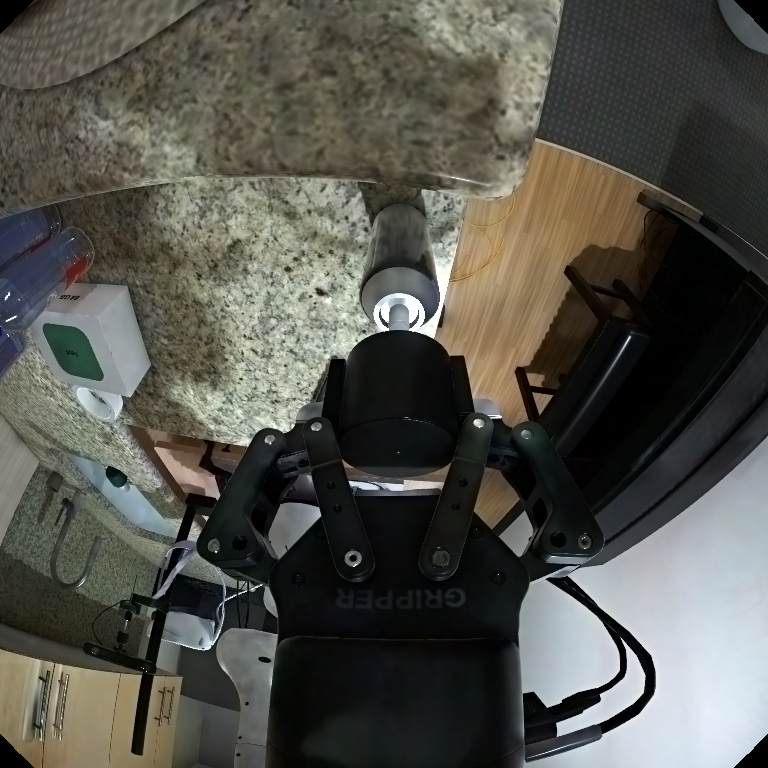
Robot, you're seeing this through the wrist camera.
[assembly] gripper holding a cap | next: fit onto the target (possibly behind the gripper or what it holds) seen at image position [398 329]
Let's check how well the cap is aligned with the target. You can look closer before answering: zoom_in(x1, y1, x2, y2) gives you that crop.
zoom_in(310, 290, 460, 440)
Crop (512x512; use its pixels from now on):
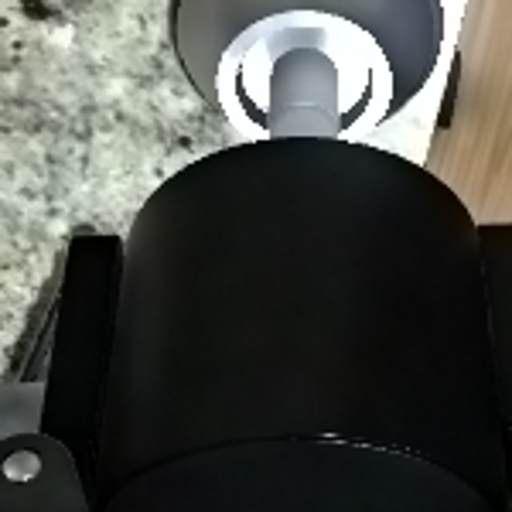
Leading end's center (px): (304, 268)
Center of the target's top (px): (303, 133)
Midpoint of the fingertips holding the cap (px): (302, 269)
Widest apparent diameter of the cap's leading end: 357 px
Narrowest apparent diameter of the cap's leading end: 239 px
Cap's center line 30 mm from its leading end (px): (300, 442)
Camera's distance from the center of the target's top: 20.0 cm
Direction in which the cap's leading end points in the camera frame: [0.04, -0.77, 0.64]
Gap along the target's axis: 32 mm
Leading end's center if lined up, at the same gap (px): (300, 265)
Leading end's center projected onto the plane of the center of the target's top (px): (306, 135)
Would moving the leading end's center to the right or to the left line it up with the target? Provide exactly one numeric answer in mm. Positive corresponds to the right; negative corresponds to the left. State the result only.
0
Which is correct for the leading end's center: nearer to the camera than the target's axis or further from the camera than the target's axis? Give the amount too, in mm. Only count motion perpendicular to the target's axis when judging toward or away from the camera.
0 mm
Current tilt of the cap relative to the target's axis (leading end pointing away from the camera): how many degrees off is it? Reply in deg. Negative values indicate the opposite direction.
-5.5
